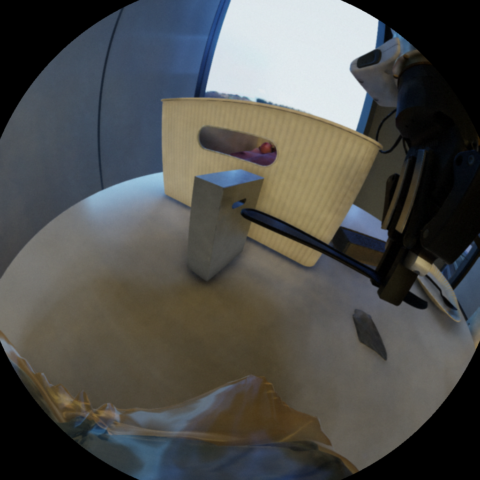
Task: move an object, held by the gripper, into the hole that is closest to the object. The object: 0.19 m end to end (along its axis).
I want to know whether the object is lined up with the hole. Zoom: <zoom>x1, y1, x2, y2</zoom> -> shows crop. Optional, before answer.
<zoom>220, 170, 360, 310</zoom>
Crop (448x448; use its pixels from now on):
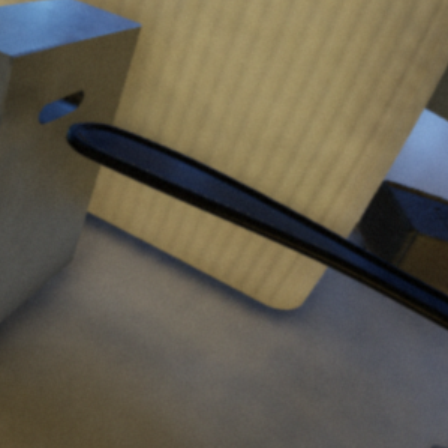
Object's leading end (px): (71, 128)
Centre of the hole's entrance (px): (62, 107)
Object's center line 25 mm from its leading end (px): (165, 172)
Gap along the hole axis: 7.1 mm
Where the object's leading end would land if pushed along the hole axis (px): (46, 117)
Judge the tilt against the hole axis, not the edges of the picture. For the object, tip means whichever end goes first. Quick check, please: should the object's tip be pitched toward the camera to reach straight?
No
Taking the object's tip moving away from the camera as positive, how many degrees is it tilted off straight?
-3°
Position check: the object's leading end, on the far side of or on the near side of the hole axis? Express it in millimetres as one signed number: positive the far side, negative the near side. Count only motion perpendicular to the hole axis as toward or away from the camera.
-5.7
